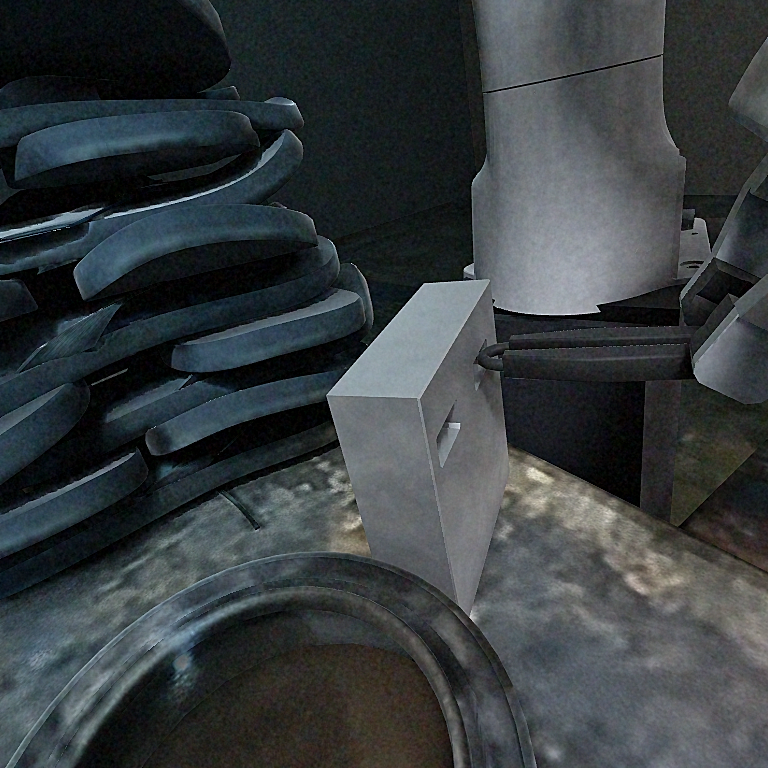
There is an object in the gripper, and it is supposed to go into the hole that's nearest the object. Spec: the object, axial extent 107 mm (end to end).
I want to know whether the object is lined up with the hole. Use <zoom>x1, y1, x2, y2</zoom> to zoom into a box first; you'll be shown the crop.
<zoom>360, 220, 700, 560</zoom>
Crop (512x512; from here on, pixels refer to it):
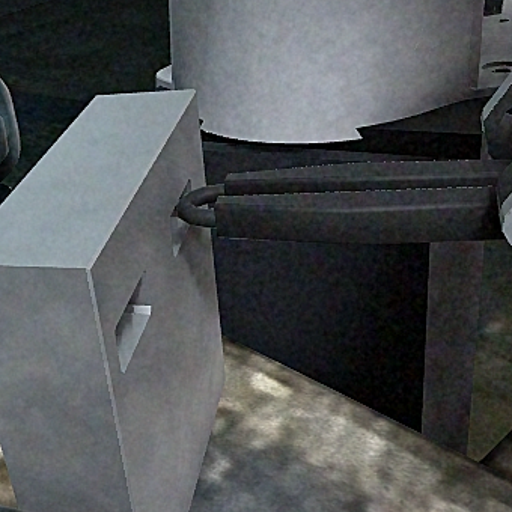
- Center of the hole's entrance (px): (182, 216)
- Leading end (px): (176, 206)
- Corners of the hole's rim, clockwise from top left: (190, 176), (194, 215), (174, 260), (169, 218)
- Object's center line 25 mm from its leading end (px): (297, 203)
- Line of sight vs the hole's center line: 76.2°
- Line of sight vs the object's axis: 75.1°
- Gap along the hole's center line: 1.1 mm
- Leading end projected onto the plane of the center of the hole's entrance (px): (171, 206)
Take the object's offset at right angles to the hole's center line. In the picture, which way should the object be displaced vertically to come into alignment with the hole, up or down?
Down
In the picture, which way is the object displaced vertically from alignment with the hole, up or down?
Up
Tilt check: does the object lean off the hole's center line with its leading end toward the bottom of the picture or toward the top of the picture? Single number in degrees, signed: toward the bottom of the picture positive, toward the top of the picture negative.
1.1
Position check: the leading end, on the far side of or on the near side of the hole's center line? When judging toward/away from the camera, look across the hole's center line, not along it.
Near side
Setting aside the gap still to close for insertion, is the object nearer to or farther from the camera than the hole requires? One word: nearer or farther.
nearer
